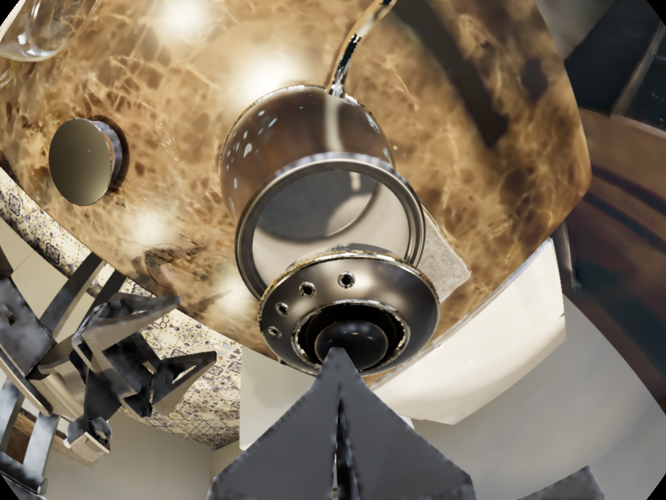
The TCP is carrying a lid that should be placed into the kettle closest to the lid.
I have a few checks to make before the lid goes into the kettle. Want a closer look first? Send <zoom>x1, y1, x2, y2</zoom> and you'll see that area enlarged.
<zoom>170, 130, 510, 470</zoom>
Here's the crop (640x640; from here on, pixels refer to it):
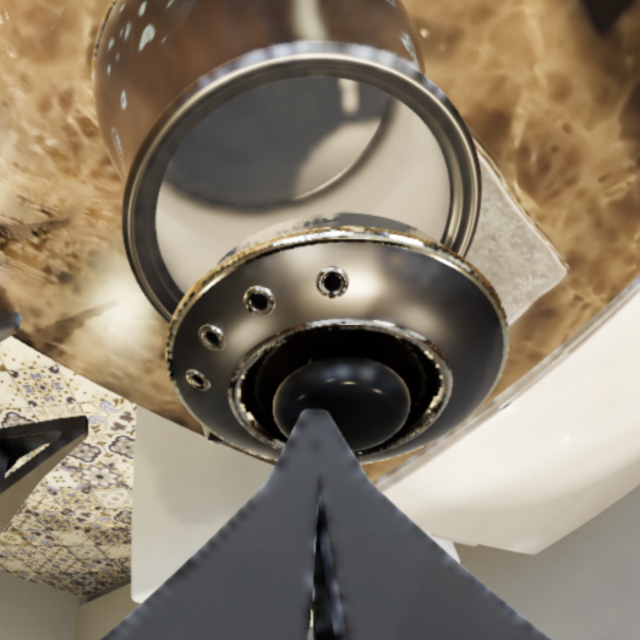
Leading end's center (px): [336, 331]
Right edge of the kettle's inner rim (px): [472, 180]
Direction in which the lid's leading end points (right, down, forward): [-0.01, -0.54, 0.84]
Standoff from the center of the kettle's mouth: 12.2 mm
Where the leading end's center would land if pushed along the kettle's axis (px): [326, 300]
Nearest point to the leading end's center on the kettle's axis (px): [323, 264]
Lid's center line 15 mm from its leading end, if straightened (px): [351, 375]
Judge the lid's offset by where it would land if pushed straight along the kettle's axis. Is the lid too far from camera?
Yes
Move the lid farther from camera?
No
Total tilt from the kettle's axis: 10 degrees
